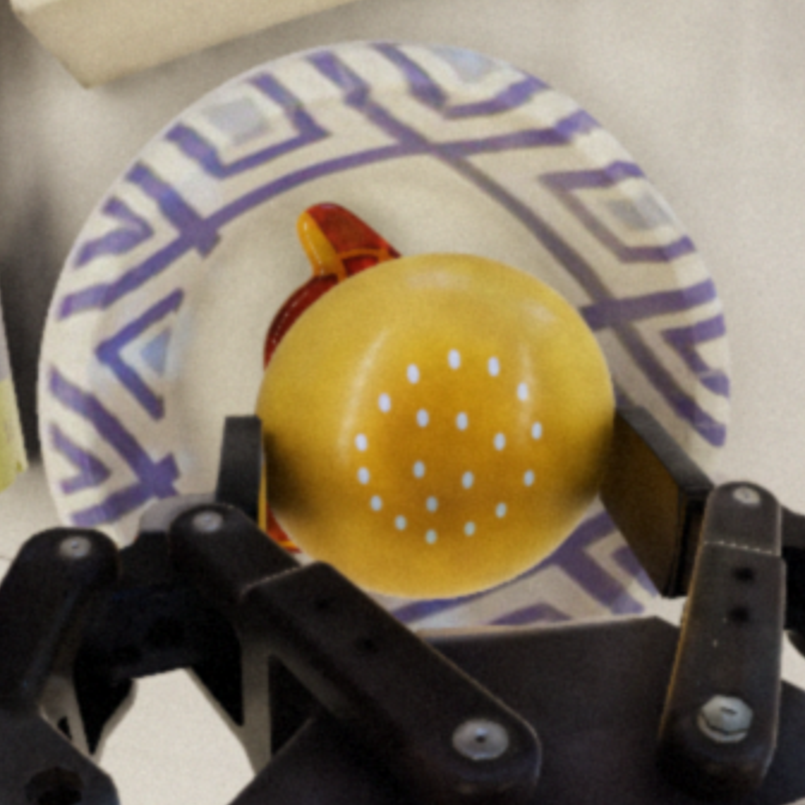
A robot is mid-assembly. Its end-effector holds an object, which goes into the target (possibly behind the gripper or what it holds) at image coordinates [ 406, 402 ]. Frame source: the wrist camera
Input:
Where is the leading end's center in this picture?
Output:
(437, 433)

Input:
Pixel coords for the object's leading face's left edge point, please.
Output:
(252, 435)

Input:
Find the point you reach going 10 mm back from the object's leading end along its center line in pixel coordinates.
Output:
(447, 453)

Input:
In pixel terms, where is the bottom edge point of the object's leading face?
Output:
(426, 590)

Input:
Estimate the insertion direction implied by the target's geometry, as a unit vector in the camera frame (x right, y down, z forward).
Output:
[-0.07, -0.12, 0.99]

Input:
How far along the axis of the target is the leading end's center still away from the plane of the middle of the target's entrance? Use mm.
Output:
Unclear when looking along the axis: probably 2 to 21 mm. A look from the side would settle it.

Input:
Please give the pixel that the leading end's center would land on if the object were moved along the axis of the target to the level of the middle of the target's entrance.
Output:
(429, 426)

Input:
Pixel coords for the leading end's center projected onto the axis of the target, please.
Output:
(413, 407)

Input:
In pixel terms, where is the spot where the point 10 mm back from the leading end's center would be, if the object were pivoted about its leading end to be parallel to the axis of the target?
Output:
(447, 442)

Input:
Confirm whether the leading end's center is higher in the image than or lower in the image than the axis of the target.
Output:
lower

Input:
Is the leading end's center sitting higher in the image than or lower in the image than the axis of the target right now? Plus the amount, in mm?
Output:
5.1 mm lower

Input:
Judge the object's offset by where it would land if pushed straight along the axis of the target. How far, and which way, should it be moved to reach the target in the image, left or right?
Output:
4.9 mm left

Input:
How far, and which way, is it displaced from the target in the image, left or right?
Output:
4.9 mm right

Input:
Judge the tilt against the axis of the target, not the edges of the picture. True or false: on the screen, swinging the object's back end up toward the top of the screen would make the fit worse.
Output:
False

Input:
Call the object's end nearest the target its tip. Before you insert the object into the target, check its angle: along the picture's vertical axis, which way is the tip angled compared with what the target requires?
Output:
Up
